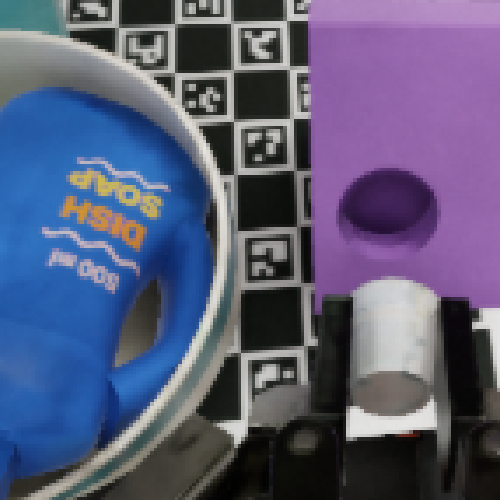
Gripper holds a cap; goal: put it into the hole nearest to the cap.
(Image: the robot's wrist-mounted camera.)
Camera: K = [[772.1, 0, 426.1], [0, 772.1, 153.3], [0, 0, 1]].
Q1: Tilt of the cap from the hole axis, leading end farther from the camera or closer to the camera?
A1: Closer

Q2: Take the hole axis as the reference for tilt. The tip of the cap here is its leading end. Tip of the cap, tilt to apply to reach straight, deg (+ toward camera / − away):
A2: -15°

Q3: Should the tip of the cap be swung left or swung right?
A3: It should be swung left.

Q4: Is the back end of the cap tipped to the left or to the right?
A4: left

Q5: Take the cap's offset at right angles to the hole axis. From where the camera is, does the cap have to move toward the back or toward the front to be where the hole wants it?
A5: front

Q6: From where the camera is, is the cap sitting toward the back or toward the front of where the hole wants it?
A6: back

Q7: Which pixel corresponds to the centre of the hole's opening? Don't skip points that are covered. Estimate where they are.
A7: [388, 215]

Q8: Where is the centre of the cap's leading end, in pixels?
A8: [392, 310]

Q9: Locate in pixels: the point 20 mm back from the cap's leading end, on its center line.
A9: [391, 379]

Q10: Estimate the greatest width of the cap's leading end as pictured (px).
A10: 100 px

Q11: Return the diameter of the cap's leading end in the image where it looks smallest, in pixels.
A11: 66 px

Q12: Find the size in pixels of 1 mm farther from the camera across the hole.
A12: 3.3

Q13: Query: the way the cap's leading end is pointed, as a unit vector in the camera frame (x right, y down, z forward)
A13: [-0.02, -0.63, 0.78]

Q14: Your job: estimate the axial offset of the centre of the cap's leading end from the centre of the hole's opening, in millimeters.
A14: 21.4 mm

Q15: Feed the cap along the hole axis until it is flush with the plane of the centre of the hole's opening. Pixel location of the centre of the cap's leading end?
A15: [387, 264]
